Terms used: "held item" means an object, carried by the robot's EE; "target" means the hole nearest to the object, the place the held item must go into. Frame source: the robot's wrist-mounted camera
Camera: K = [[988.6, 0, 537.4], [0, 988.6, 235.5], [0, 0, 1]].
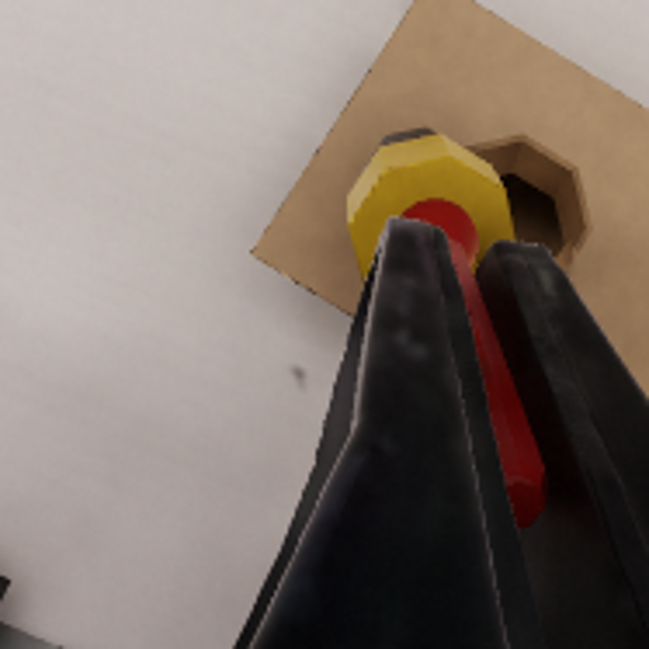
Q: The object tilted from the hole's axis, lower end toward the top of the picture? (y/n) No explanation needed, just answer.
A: yes
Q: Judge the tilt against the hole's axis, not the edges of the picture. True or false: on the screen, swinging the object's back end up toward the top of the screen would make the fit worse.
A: False
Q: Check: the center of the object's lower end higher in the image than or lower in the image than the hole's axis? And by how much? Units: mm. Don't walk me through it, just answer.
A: 5 mm higher
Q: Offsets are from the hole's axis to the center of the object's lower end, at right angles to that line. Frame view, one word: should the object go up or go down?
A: down
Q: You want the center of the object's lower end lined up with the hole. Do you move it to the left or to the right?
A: right
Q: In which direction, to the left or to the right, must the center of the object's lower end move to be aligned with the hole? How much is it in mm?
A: 15 mm right
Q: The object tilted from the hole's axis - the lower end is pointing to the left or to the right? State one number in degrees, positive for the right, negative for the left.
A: -7
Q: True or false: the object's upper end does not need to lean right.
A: true
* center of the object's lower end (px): (416, 178)
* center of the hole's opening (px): (510, 215)
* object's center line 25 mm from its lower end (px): (431, 226)
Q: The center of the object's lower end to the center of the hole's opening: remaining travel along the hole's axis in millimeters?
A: Unclear from nearly end-on: roughly 2 to 19 mm. A side view would help.
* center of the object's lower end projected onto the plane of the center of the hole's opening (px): (418, 183)
